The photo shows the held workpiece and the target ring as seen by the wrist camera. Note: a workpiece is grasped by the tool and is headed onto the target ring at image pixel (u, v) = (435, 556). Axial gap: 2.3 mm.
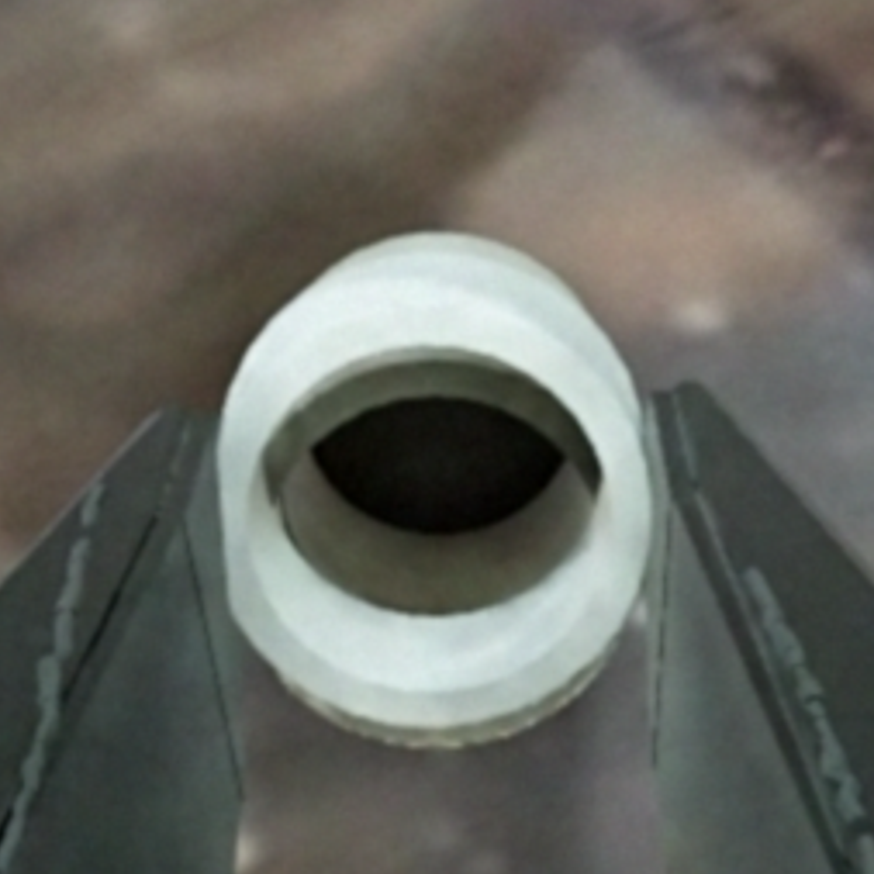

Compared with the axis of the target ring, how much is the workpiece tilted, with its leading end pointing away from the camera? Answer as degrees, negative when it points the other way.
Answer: -0.3

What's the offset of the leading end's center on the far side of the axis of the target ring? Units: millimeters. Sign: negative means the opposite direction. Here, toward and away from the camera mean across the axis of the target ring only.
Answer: -6.0

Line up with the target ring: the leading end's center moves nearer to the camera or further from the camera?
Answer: Further

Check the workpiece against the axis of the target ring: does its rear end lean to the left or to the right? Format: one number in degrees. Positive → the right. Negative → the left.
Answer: -0.3

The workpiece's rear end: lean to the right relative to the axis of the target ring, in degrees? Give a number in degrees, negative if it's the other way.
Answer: -0.3
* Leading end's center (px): (433, 456)
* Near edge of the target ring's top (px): (443, 355)
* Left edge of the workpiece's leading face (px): (221, 447)
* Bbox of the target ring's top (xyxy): [228, 356, 641, 747]
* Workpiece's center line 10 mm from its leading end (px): (429, 519)
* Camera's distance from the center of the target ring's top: 16.0 cm
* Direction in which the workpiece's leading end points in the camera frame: [-0.04, -0.26, 0.96]
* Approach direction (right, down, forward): [-0.04, -0.26, 0.97]
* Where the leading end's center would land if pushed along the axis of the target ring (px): (434, 444)
